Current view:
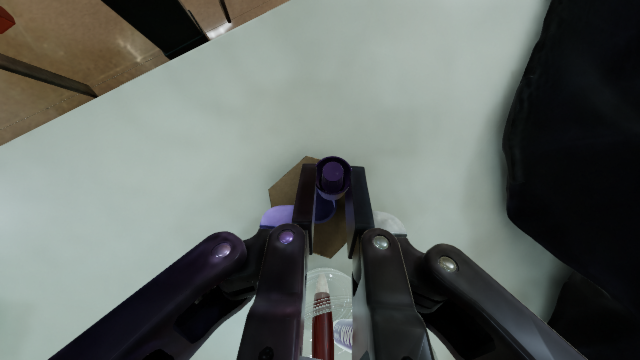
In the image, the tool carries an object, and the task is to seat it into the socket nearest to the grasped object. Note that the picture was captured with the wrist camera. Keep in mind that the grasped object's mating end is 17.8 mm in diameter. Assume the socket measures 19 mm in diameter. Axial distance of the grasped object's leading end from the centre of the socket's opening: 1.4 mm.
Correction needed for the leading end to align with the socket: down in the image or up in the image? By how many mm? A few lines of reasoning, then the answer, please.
Leading end at (331, 186), socket at (317, 203)
Gap along the axis ≈ 1.4 mm
Pushed straight in, it lands at (331, 187)
Its miss has a component of 16.3 px up in the image
Scale that way ≈ 1.76 px/mm
Offset = 16.3 / 1.76 = 9.3 mm
=> down, 9.3 mm
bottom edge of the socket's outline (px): (317, 221)
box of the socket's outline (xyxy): [300, 187, 334, 221]
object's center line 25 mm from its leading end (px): (332, 173)
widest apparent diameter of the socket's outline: 34 px
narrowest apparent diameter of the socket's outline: 34 px
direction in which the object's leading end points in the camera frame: [0.04, 0.27, 0.96]
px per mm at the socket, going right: 1.8
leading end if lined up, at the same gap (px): (317, 203)
